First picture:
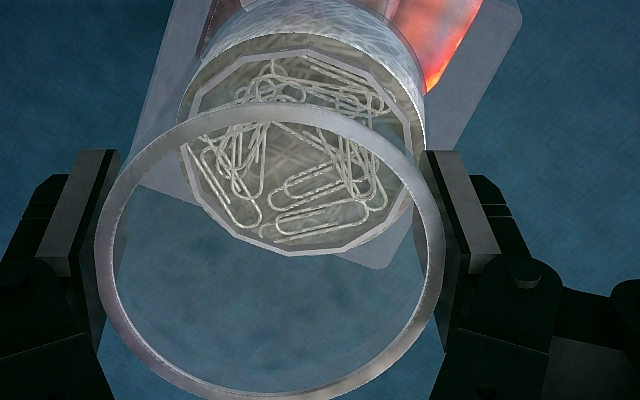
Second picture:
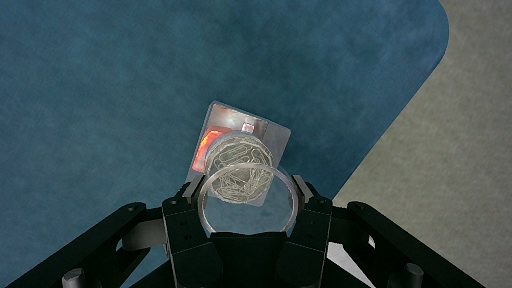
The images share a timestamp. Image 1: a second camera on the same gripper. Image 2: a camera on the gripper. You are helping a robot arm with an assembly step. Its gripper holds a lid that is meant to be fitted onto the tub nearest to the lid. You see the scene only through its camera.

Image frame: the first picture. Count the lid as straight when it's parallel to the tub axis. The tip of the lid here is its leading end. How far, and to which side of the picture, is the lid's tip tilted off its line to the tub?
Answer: 7° to the left
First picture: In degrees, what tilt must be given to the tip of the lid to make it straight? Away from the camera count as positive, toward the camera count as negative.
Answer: -8°
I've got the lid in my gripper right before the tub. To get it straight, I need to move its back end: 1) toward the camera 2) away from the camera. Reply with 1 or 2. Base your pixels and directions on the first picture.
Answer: 2
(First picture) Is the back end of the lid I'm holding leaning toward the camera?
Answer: Yes.
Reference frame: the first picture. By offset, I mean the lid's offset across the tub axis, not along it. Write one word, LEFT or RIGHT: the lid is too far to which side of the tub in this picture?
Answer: LEFT
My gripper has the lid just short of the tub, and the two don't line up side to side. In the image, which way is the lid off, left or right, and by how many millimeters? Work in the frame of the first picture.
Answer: Left, 1 mm
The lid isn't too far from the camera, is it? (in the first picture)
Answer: No, it isn't.
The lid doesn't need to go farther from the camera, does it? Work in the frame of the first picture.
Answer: Yes, it does.
